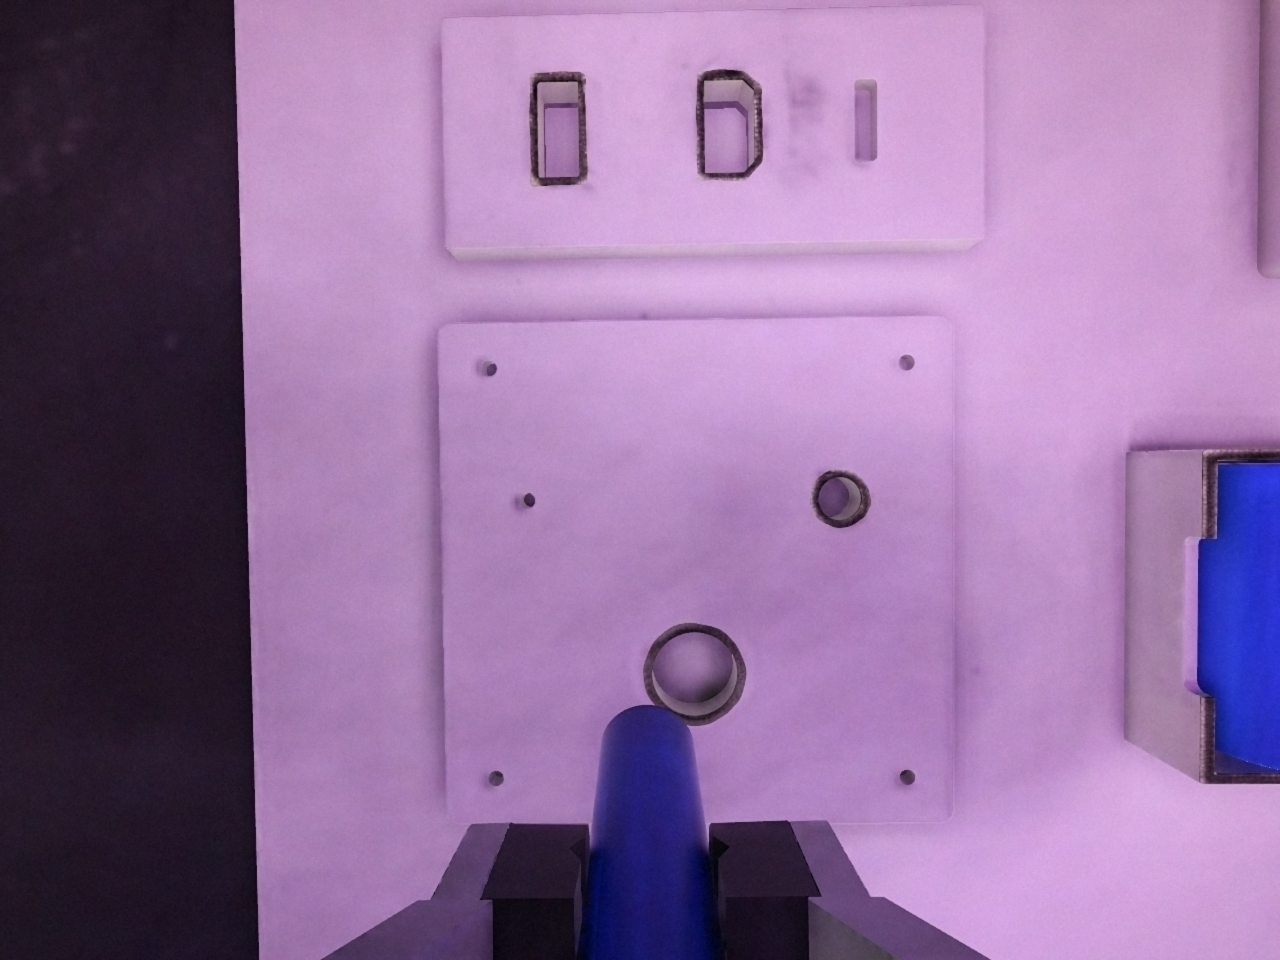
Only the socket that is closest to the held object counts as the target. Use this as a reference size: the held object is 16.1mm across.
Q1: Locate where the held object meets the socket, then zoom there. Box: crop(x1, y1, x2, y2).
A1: crop(390, 470, 880, 960)
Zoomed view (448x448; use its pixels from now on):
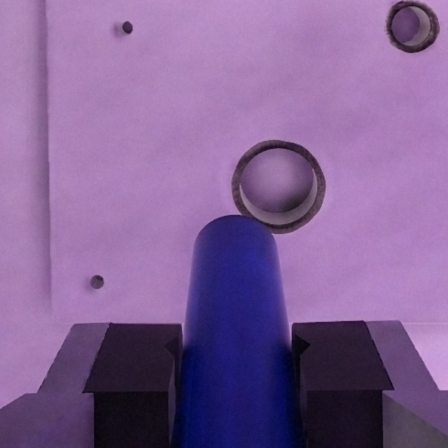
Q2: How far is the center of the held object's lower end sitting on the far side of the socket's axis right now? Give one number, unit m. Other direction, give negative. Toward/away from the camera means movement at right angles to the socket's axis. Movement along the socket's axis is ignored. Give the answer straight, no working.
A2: 0.0017
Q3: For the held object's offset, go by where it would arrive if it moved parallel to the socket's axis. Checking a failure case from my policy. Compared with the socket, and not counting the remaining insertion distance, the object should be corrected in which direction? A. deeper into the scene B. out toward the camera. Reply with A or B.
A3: B
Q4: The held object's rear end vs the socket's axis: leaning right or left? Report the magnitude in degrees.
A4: 0°
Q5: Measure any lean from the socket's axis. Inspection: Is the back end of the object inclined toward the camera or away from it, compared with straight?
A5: The back end is inclined 7° away from the camera.
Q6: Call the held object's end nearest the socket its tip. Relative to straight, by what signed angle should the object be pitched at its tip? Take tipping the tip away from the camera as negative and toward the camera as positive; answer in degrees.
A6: -7°
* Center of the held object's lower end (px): (235, 253)
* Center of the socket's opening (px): (278, 187)
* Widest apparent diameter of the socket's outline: 78 px
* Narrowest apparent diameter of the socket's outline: 76 px
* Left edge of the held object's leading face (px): (192, 256)
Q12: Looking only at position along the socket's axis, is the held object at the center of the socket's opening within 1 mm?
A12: No
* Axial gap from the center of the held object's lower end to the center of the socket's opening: 0.0295 m
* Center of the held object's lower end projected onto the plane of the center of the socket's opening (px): (236, 198)
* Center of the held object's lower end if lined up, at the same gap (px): (289, 239)
